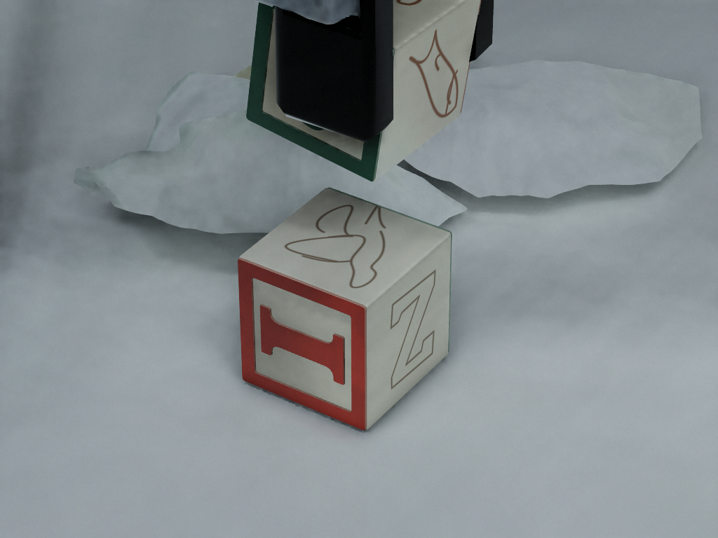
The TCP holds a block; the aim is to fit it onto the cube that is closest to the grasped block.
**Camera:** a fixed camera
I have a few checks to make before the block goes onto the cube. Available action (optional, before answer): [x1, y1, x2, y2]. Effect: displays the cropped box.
[150, 10, 510, 370]
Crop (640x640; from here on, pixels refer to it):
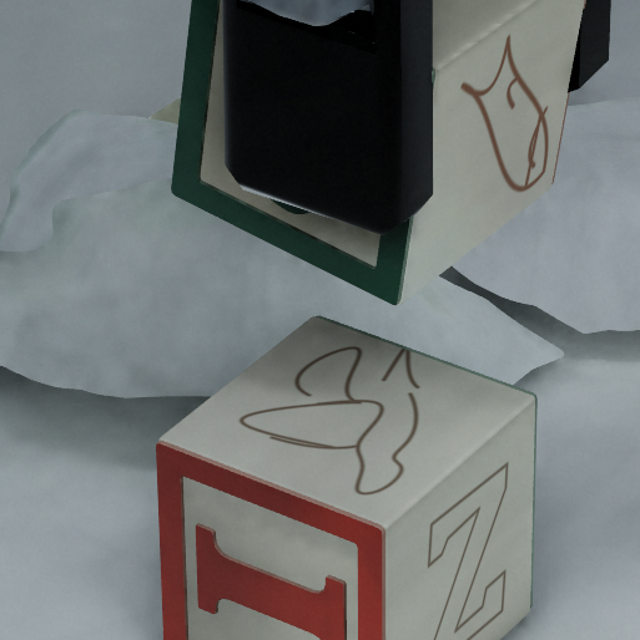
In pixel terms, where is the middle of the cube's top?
(348, 416)
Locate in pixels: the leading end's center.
(363, 191)
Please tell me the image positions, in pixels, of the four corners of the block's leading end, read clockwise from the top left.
(168, 194), (331, 81), (554, 188), (397, 309)
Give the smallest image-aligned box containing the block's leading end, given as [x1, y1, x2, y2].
[168, 81, 554, 309]
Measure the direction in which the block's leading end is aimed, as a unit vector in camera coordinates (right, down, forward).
[-0.12, 0.78, 0.61]
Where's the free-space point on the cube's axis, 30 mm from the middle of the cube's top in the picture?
(346, 177)
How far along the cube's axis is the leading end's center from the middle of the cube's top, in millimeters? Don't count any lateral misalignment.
21.6 mm
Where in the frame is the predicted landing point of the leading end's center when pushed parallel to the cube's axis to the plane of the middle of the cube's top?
(364, 359)
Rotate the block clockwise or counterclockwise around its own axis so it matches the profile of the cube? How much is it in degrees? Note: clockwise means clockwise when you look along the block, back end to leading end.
0 degrees
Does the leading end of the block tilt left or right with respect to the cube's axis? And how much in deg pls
left, 7 degrees
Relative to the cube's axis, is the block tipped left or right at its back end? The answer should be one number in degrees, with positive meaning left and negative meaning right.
-7
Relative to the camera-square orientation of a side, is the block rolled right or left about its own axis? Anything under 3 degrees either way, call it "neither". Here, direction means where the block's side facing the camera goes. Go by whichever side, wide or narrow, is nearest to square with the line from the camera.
left
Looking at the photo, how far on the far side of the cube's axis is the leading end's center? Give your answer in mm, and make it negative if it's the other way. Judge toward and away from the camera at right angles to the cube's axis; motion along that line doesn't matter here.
11.2
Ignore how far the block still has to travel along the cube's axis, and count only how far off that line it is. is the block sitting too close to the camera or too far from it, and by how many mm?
too far from the camera, 11.2 mm
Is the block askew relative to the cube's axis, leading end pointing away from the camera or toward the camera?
away
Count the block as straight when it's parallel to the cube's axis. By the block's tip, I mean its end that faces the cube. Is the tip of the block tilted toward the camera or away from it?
away
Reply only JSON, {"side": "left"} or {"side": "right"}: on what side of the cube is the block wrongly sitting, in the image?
{"side": "right"}
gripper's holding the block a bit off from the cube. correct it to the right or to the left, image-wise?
to the left
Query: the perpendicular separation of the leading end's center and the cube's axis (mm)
11.3 mm
